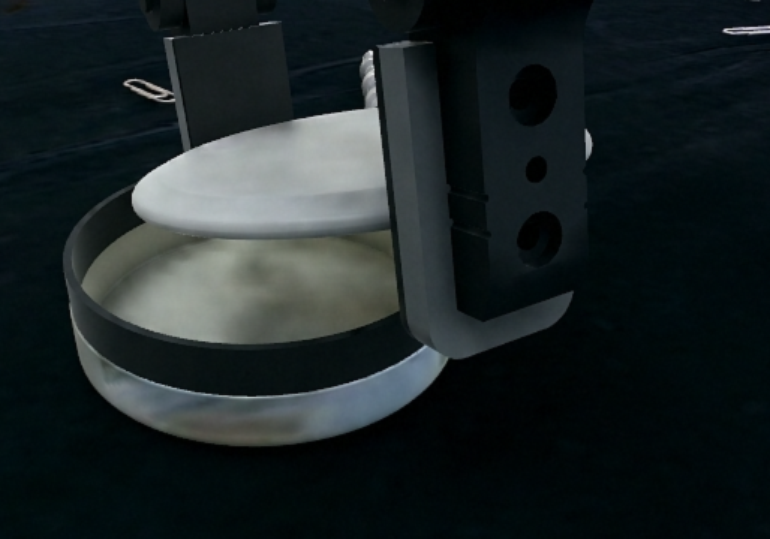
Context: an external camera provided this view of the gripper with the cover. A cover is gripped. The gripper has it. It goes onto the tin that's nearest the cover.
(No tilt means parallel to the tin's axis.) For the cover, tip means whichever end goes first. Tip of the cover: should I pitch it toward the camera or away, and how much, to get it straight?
Away, 12°

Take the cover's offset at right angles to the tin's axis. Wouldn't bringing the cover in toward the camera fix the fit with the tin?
No

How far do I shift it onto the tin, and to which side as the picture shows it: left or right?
17 mm to the left

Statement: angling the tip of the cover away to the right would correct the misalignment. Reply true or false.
false

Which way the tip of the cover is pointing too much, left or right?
It points too much to the right.

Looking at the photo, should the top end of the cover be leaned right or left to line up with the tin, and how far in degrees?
Right, 7°
